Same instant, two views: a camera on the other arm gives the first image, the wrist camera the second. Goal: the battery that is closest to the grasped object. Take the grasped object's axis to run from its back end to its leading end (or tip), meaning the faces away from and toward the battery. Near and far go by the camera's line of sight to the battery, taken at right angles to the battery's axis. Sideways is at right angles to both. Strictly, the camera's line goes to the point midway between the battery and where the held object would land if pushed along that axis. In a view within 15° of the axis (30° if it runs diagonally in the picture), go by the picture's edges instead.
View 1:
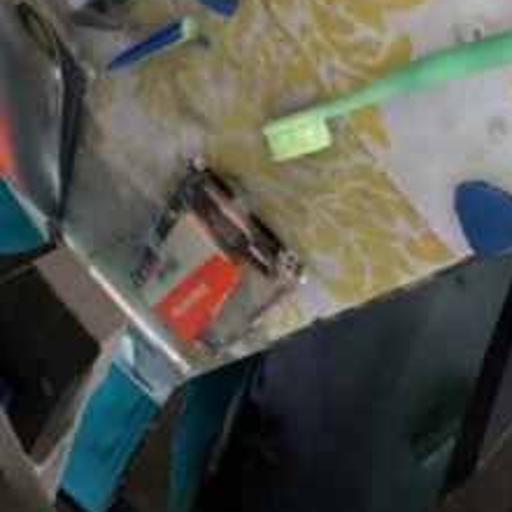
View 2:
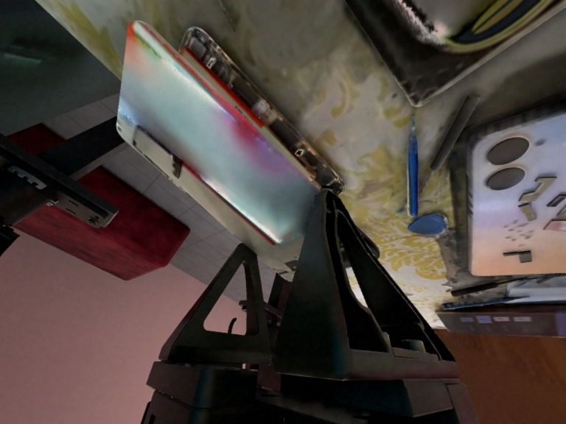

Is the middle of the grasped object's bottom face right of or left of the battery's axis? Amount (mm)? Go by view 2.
Right, 20.3 mm
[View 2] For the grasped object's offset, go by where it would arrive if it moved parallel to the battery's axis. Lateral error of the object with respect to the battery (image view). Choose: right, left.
Right
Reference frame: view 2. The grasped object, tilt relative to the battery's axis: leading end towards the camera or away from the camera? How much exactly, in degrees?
Away, 3°
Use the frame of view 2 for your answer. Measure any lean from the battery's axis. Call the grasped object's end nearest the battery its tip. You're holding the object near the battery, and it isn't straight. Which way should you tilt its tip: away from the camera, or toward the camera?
toward
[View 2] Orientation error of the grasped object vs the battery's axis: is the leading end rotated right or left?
Right
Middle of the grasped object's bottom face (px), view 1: (115, 330)
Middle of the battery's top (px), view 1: (186, 290)
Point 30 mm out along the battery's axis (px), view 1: (157, 329)
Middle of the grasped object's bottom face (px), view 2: (245, 188)
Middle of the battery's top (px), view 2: (240, 141)
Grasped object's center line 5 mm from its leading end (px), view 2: (241, 193)
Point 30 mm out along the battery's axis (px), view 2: (224, 161)
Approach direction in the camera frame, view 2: [0.23, -0.71, 0.67]
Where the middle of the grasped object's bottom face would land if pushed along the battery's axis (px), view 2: (270, 146)
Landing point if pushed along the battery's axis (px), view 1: (173, 257)
